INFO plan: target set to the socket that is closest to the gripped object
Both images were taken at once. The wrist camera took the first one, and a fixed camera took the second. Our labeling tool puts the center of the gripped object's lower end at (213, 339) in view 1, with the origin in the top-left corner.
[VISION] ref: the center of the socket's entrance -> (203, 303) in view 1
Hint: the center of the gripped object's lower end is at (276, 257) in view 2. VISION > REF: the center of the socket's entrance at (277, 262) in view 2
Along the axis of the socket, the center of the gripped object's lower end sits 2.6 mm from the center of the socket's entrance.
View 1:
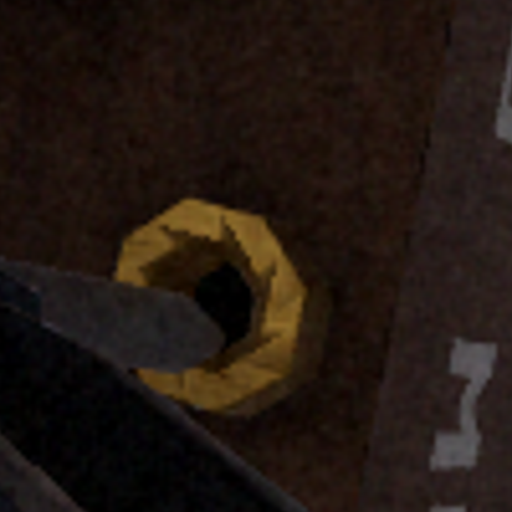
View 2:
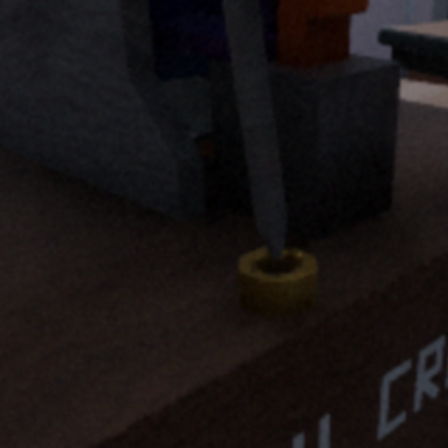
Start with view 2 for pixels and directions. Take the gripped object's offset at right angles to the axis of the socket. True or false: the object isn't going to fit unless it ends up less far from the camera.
False
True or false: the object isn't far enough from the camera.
True
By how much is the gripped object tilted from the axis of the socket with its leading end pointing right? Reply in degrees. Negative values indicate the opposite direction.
6.6
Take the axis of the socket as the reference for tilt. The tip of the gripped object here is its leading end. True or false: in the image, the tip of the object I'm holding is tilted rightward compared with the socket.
True
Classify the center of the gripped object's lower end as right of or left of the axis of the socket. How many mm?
0.1 mm left
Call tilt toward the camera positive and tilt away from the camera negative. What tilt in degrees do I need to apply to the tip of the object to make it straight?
-5.9°
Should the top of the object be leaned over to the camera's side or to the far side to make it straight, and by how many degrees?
To the camera's side, 5.9 degrees.
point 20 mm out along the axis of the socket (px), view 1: (120, 288)
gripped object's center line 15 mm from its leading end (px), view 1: (122, 324)
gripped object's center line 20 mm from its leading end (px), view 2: (262, 155)
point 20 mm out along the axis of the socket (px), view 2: (275, 165)
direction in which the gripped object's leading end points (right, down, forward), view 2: [0.11, 0.90, 0.43]
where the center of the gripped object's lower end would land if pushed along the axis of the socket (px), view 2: (276, 269)
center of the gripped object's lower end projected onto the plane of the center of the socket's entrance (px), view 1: (223, 340)
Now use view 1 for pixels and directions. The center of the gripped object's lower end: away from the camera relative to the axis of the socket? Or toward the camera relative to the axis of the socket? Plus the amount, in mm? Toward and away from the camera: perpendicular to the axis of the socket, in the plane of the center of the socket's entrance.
1.8 mm toward
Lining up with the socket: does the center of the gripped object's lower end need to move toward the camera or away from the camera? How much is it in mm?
1.8 mm away
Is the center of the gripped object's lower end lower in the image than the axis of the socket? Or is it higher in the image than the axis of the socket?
lower
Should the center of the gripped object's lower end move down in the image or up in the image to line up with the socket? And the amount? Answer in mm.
2.6 mm up
